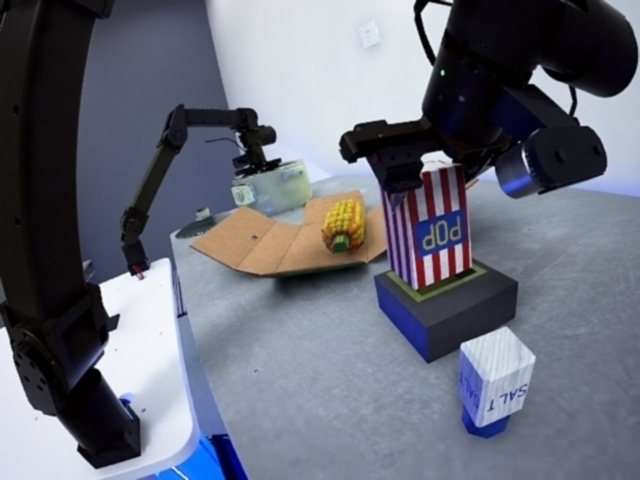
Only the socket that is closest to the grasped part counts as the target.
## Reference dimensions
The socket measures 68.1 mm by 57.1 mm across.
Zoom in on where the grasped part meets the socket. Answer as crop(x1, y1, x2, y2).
crop(350, 180, 510, 340)
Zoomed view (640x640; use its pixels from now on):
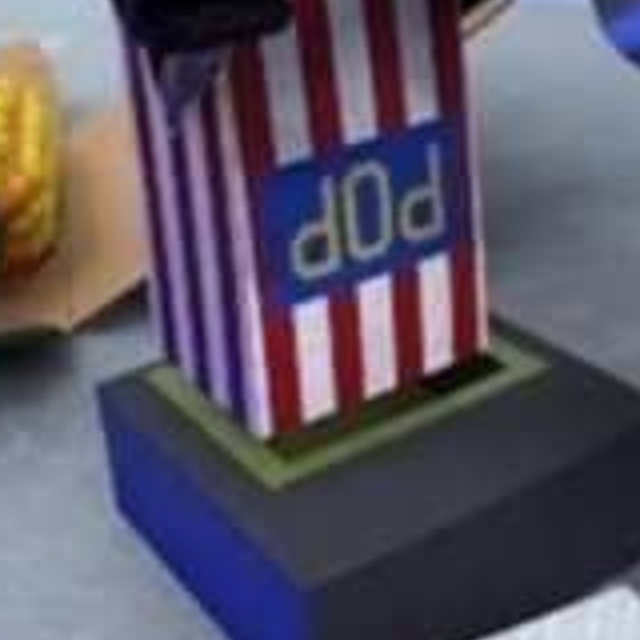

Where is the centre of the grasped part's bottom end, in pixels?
(318, 352)

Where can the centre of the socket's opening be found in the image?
(342, 371)

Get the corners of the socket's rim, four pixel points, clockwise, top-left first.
(179, 373), (384, 296), (511, 367), (286, 464)

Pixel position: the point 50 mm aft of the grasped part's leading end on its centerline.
(301, 162)

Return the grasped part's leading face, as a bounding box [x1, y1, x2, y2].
[156, 281, 487, 440]

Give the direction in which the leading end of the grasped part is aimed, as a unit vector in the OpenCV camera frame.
[0.21, 0.92, 0.32]

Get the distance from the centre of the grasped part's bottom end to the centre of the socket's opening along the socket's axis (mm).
9.9 mm

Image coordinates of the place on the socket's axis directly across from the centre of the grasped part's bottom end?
(339, 337)

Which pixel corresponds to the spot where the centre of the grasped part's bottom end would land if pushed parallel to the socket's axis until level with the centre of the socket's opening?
(321, 386)

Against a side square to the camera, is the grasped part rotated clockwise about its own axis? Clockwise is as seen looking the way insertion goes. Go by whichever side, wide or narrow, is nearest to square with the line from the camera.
no

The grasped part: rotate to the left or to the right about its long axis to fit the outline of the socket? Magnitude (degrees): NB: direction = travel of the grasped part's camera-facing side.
0°

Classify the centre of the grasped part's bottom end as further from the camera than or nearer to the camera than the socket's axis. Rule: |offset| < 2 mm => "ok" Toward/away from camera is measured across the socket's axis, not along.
nearer

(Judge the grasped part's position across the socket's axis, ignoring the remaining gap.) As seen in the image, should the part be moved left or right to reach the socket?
Right
